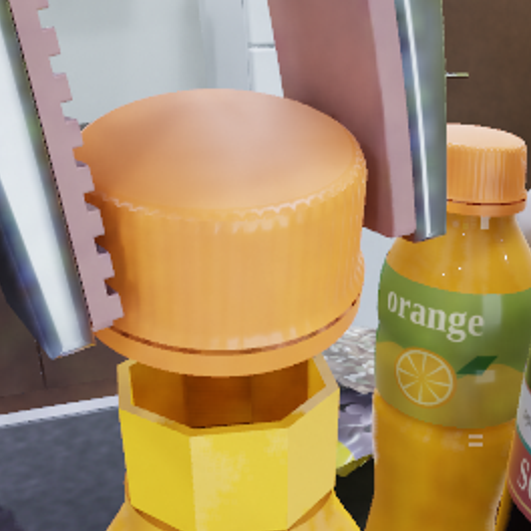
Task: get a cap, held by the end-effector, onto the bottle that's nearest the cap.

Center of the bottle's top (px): [224, 375]
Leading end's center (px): [217, 279]
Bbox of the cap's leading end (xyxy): [74, 207, 361, 376]
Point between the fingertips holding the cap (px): [223, 243]

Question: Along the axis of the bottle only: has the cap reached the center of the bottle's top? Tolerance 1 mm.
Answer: No
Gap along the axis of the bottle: 11.3 mm
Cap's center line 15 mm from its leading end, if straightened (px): [207, 149]
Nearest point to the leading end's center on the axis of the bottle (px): [219, 285]
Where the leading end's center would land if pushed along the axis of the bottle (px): [222, 367]

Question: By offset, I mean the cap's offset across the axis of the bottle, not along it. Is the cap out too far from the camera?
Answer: Yes

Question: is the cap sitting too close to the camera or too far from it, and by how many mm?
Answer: too far from the camera, 1.9 mm

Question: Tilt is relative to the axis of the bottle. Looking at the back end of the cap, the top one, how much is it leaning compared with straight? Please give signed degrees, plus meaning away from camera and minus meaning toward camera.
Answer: -14°

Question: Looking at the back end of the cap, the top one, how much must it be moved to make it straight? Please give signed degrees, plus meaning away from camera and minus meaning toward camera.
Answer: +14°

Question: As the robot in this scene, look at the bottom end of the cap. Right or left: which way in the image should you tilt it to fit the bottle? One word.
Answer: right

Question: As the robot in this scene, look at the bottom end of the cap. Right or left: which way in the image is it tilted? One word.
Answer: left
